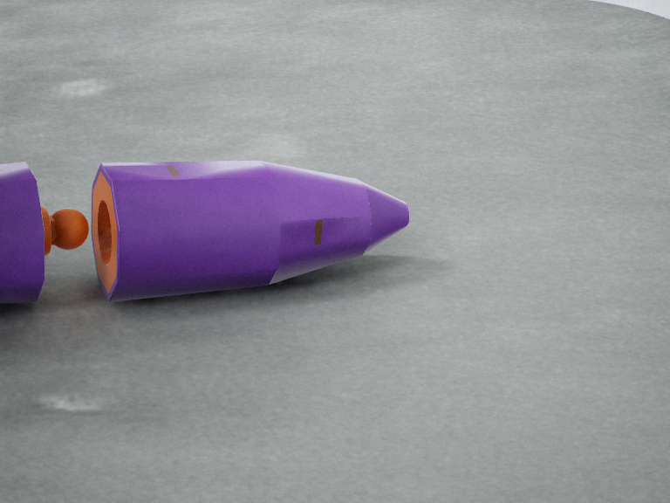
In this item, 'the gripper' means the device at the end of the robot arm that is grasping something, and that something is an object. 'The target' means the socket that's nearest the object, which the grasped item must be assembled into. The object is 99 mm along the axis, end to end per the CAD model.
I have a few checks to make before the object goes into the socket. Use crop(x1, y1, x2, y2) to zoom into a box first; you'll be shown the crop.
crop(0, 120, 170, 290)
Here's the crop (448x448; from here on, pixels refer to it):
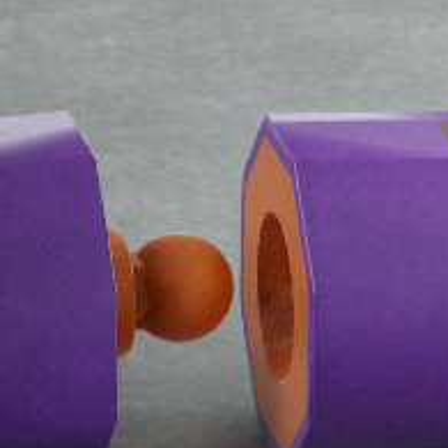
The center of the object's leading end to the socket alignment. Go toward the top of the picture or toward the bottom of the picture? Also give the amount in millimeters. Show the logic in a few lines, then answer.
Leading end at [233, 283], socket at [276, 296]
Gap along the axis ≈ 4.4 mm
Pushed straight in, it lands at [275, 280]
Its miss has a component of 16.3 px toward the top of the picture
Scale that way ≈ 9.98 px/mm
Offset = 16.3 / 9.98 = 1.6 mm
=> down, 1.6 mm
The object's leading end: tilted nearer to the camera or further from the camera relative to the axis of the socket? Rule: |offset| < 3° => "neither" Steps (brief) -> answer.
Leading end at [233, 283]
20 mm back along its center line: [35, 298]
If it were straight, that would be at [35, 297]
The difference has a component of 0.1 px further from the camera
At about 1.68 px/mm, that's 0.1 / 1.68 = 0.1 mm
Its tail end leans asin(0.1 / 20) = 0° that way
=> neither
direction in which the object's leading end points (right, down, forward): [0.96, -0.08, 0.28]
